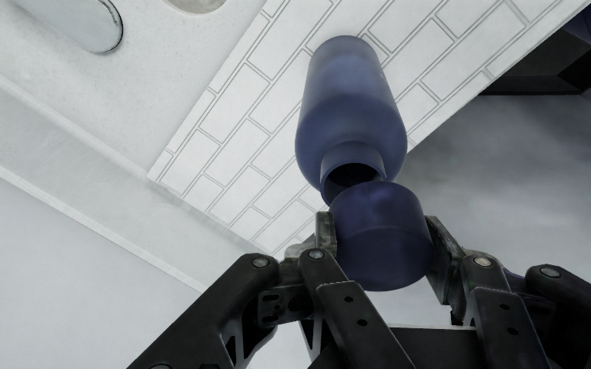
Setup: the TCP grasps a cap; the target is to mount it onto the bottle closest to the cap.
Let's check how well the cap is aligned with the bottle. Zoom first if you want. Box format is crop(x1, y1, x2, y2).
crop(240, 80, 440, 280)
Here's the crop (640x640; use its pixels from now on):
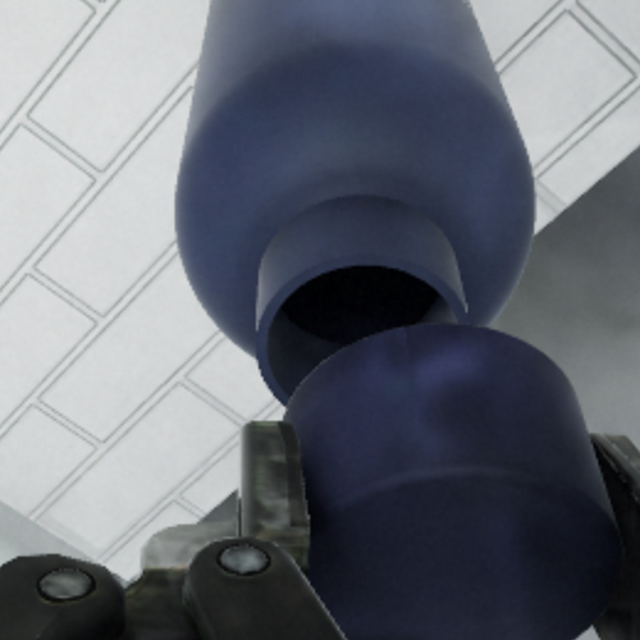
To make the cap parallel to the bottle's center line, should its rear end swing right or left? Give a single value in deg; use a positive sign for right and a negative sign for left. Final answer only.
-1
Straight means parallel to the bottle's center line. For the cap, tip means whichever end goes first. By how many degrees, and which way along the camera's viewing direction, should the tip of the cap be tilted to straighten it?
7° away from the camera
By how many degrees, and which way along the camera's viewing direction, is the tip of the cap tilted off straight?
7° toward the camera
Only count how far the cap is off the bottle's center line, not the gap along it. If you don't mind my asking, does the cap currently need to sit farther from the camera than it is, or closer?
farther
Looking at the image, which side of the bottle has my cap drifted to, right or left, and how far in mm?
Right, 8.3 mm
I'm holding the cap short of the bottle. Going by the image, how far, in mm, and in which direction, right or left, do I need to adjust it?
8.3 mm, left
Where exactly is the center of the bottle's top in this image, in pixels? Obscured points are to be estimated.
(362, 348)
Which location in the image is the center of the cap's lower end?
(427, 432)
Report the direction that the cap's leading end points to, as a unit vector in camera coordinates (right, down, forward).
[0.04, -0.65, 0.76]
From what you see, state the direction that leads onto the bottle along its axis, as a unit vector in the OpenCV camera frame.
[0.08, -0.55, 0.83]
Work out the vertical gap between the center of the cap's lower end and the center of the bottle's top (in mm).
31.2 mm
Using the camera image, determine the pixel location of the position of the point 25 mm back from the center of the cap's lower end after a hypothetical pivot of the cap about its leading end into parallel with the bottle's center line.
(445, 554)
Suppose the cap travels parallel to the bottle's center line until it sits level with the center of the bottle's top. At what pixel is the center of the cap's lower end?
(409, 315)
